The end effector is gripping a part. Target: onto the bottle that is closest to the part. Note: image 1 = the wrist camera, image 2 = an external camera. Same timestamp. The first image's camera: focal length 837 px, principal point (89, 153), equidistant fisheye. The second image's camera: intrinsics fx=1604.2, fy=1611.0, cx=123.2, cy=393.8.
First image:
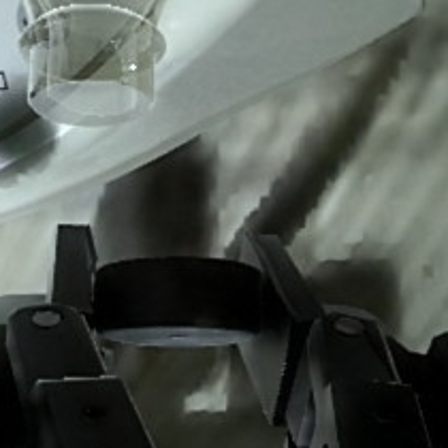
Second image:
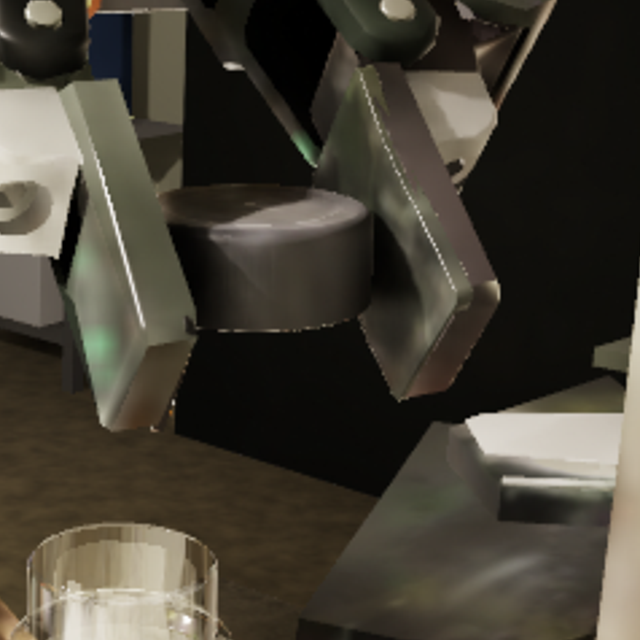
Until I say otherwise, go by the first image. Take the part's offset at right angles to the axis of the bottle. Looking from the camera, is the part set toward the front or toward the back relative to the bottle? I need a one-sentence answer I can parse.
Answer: It is set toward the back.

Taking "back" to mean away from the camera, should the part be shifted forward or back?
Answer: forward

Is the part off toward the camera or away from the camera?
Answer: away from the camera

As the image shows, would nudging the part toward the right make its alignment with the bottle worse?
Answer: Yes

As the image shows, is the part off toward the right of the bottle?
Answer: Yes

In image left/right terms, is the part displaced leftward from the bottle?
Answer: No
